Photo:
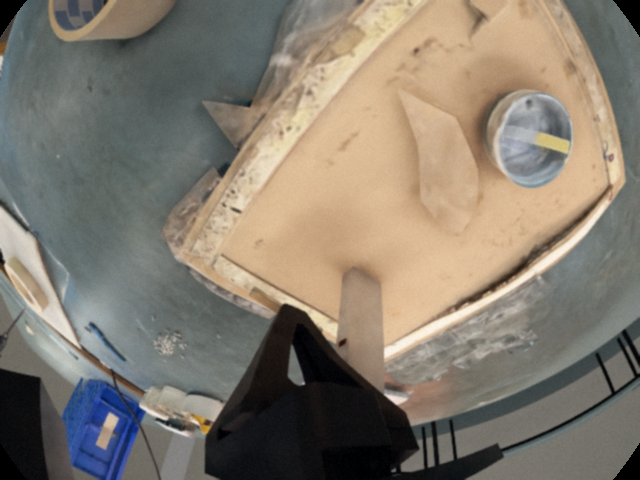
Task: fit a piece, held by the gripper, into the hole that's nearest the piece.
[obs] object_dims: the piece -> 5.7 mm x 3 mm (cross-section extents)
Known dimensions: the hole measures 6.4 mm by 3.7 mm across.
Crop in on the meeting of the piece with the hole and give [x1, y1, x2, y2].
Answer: [290, 290, 390, 390]
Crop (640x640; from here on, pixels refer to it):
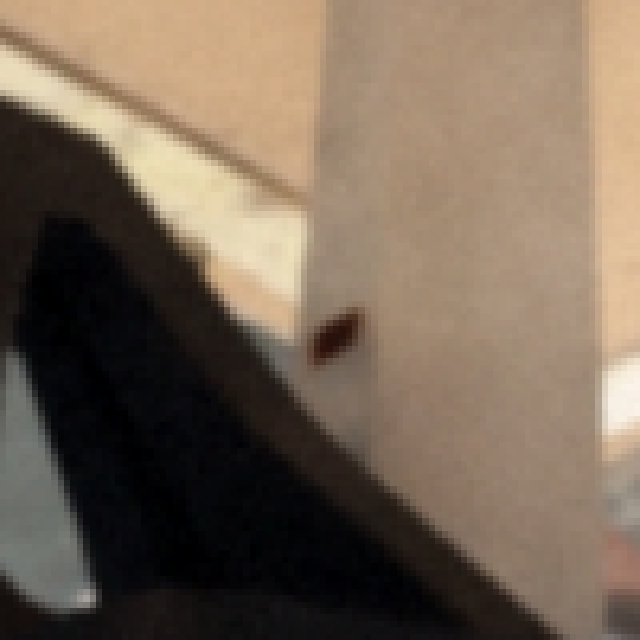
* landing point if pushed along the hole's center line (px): [337, 341]
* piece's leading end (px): [192, 275]

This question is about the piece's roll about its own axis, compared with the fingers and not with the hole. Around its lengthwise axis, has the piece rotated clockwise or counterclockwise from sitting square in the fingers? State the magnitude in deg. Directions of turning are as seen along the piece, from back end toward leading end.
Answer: Can't tell exactly from this view: probably between 11 degrees clockwise and 34 degrees counterclockwise. A closer look or another angle would help.

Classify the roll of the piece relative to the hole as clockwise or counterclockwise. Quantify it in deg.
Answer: Can't tell exactly from this view: somewhere between 13 degrees clockwise and 33 degrees counterclockwise. A closer look or another angle would help.
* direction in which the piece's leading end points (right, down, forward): [0.81, 0.57, 0.16]
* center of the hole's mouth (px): [335, 337]

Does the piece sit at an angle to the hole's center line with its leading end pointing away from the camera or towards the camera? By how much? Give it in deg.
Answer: Hard to tell from this view: somewhere between 27 degrees towards and 1 degree away. I'd look again from closer, or from another side.
